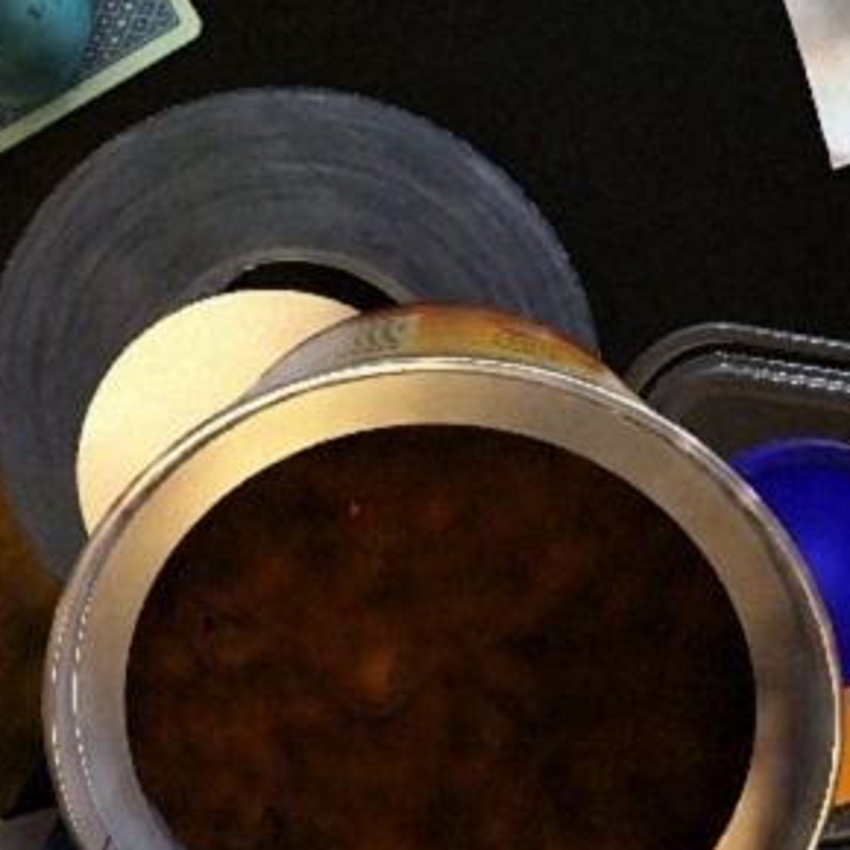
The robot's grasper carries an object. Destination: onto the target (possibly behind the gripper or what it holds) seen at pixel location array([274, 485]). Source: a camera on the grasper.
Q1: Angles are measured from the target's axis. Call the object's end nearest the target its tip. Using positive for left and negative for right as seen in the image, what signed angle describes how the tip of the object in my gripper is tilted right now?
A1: -4°
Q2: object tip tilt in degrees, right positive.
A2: 4
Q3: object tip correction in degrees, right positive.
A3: -4
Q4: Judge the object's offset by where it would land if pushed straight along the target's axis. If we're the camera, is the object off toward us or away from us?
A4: away from us
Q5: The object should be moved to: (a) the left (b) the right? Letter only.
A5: a
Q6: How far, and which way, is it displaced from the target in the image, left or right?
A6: 30 mm right
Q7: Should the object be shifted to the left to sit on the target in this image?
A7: Yes
